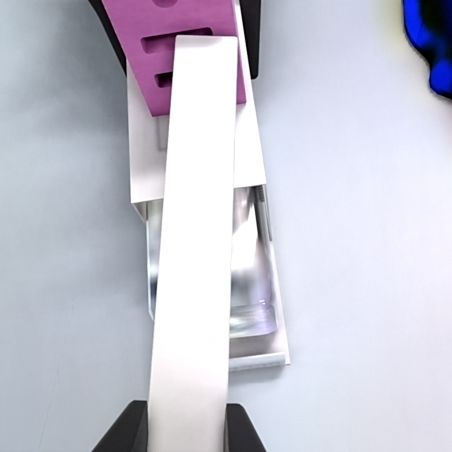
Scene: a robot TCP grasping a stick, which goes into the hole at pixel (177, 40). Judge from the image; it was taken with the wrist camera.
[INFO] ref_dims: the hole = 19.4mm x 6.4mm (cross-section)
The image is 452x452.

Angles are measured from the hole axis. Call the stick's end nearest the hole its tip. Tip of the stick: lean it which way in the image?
Left
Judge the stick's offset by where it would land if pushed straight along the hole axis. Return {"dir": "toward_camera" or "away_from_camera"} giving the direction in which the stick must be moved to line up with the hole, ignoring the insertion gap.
{"dir": "away_from_camera"}
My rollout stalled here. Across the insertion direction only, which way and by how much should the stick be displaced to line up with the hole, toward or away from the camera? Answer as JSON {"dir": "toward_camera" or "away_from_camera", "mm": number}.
{"dir": "away_from_camera", "mm": 4.0}
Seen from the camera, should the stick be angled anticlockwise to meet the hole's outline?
Yes
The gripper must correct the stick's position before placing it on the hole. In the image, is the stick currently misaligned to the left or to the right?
To the right
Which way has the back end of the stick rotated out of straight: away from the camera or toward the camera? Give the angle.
Away from the camera, 5°
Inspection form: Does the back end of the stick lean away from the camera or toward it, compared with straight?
The back end leans 5° away from the camera.
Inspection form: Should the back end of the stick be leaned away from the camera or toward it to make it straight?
The back end should be leaned 5° toward the camera.
